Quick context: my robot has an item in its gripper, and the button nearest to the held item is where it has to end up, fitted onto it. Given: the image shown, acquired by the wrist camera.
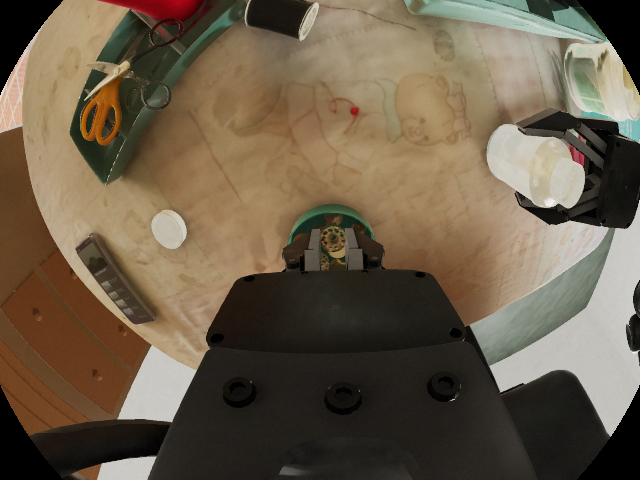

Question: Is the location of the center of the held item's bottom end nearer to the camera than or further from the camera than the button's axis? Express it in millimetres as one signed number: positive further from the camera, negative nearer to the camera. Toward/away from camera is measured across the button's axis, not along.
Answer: -0.7
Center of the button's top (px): (333, 218)
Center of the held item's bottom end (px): (332, 236)
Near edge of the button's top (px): (332, 209)
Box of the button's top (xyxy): [323, 209, 342, 226]
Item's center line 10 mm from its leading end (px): (332, 239)
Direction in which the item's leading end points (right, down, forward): [0.04, -0.26, 0.96]
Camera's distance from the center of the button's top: 22.3 cm
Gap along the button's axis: 33.9 mm
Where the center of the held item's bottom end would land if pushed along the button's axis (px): (331, 217)
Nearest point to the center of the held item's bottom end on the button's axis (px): (334, 236)
